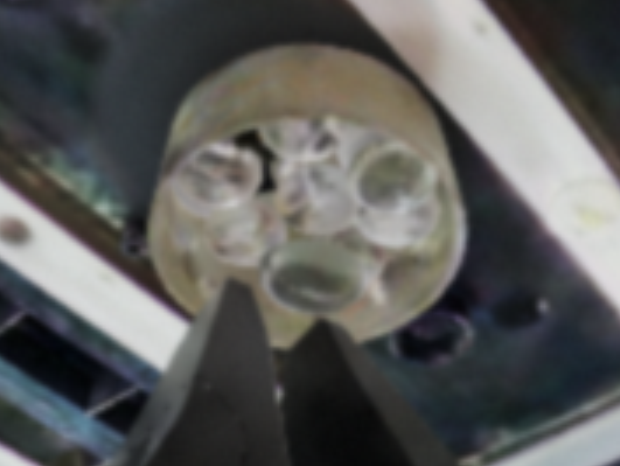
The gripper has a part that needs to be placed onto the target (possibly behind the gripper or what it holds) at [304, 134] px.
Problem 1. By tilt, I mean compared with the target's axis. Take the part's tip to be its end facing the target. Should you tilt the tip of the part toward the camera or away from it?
away
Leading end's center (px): [313, 270]
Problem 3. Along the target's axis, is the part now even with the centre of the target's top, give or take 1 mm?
No
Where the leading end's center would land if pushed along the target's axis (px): [309, 135]
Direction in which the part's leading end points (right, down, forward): [0.10, -0.79, 0.60]
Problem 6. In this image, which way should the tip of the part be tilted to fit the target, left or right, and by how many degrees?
Left, 8 degrees
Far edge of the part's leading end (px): [315, 300]
